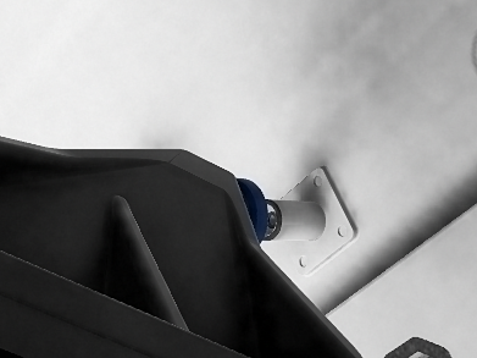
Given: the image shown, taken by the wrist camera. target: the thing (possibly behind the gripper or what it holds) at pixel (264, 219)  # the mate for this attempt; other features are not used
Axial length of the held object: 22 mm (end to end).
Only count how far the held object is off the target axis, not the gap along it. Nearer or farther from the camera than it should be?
nearer
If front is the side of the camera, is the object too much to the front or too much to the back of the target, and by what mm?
Too much to the front, 5 mm.
